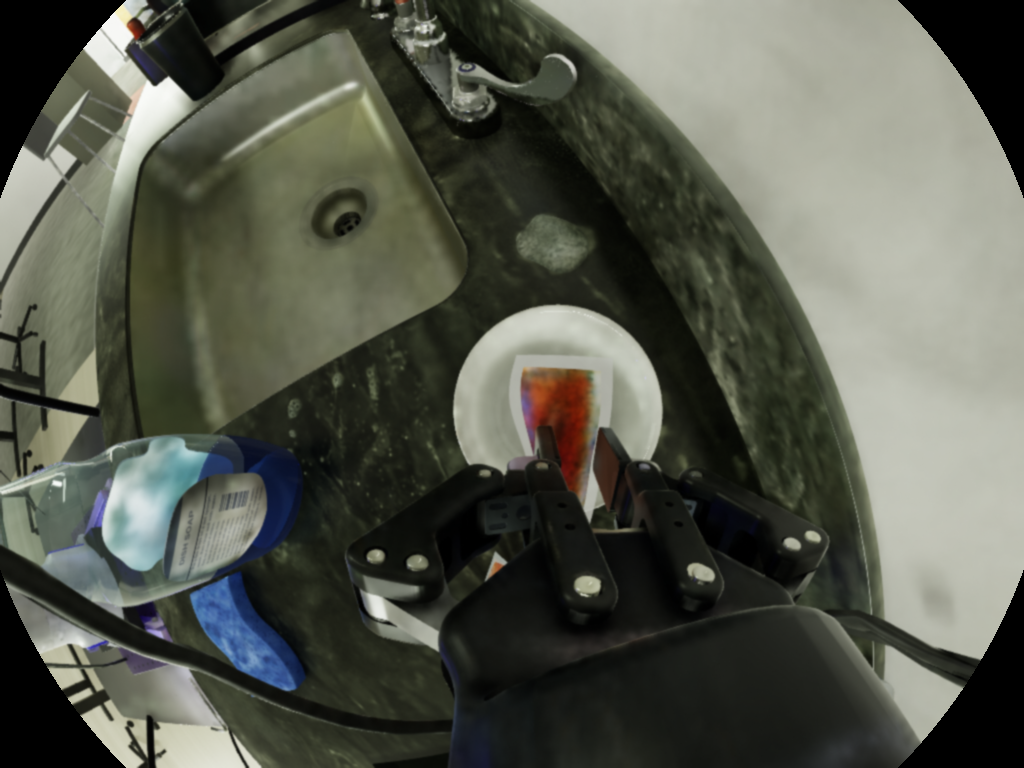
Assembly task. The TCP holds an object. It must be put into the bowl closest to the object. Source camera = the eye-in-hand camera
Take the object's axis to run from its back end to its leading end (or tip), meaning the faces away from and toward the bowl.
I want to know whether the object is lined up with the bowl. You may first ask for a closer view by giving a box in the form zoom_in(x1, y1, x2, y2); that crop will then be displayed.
zoom_in(300, 170, 780, 650)
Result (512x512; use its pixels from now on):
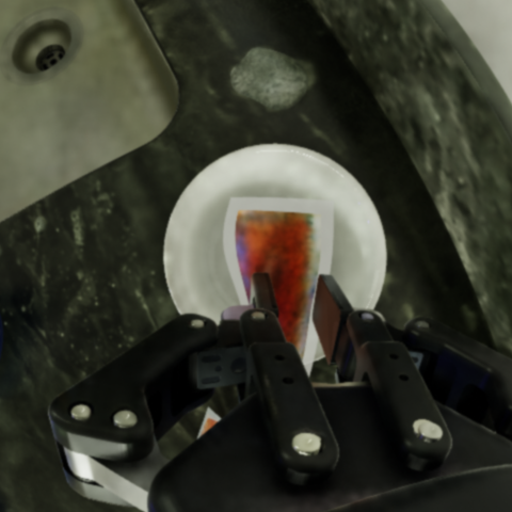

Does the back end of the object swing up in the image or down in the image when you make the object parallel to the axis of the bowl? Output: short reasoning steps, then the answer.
Leading end at (268, 303)
10 mm back along its center line: (271, 311)
If it were straight, that would be at (271, 304)
The difference has a component of 7.0 px down in the image
At about 2.4 px/mm, that's 7.0 / 2.4 = 2.9 mm
Its back end leans asin(2.9 / 10) = 17° that way, so its leading end points up in the image
So: Up

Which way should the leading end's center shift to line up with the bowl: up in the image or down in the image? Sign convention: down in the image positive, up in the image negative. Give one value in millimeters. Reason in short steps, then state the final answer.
Leading end at (268, 303), bowl at (279, 253)
Gap along the axis ≈ 27.0 mm
Pushed straight in, it lands at (263, 301)
Its miss has a component of 47.8 px down in the image
Scale that way ≈ 1.97 px/mm
Offset = 47.8 / 1.97 = 24.3 mm
So: -24.3

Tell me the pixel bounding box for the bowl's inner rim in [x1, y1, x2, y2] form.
[168, 147, 382, 363]

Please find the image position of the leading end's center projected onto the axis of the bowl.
(287, 248)

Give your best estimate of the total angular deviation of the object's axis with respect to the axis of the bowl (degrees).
17°
